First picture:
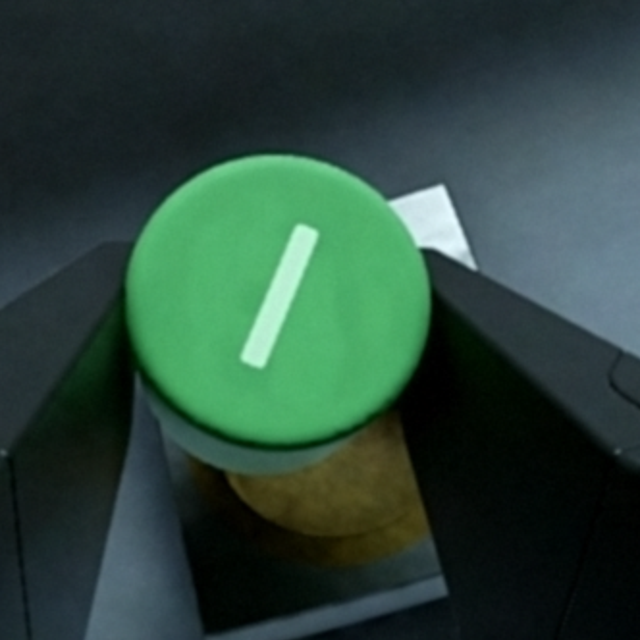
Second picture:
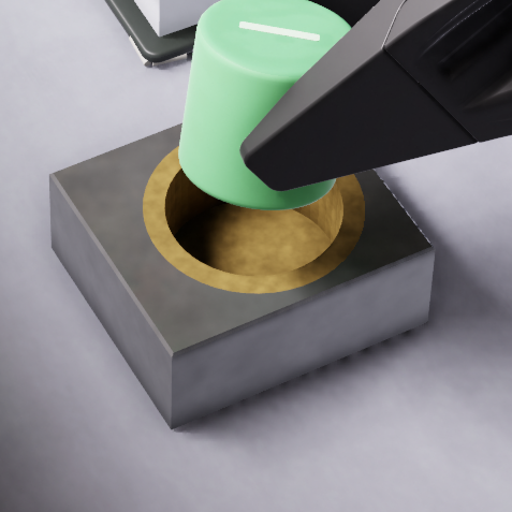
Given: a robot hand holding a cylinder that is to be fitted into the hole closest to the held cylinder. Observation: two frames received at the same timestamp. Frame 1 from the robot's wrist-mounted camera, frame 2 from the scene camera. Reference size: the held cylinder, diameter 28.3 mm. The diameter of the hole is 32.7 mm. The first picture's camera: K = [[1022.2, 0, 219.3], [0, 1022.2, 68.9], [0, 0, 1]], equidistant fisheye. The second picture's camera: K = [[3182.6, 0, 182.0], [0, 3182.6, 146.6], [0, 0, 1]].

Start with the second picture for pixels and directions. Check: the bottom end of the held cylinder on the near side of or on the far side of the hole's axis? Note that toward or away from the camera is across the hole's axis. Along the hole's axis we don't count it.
Near side

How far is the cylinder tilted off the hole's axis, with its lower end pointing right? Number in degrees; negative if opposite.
-6

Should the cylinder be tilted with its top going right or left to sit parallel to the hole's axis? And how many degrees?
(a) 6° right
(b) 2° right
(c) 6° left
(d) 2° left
c

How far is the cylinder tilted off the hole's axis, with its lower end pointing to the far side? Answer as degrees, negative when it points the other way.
-15

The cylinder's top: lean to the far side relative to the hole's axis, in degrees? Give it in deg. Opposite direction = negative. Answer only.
15
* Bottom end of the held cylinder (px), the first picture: (260, 355)
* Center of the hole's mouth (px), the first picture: (335, 416)
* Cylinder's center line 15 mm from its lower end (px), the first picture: (269, 327)
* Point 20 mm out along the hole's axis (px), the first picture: (318, 363)
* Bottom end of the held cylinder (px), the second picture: (256, 168)
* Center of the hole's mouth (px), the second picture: (254, 207)
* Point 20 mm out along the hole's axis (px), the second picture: (256, 133)
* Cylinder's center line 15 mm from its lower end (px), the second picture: (268, 97)
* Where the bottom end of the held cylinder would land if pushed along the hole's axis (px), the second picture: (254, 237)
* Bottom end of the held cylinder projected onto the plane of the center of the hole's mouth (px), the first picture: (283, 406)

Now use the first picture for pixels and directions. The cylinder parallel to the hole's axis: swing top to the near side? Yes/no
No
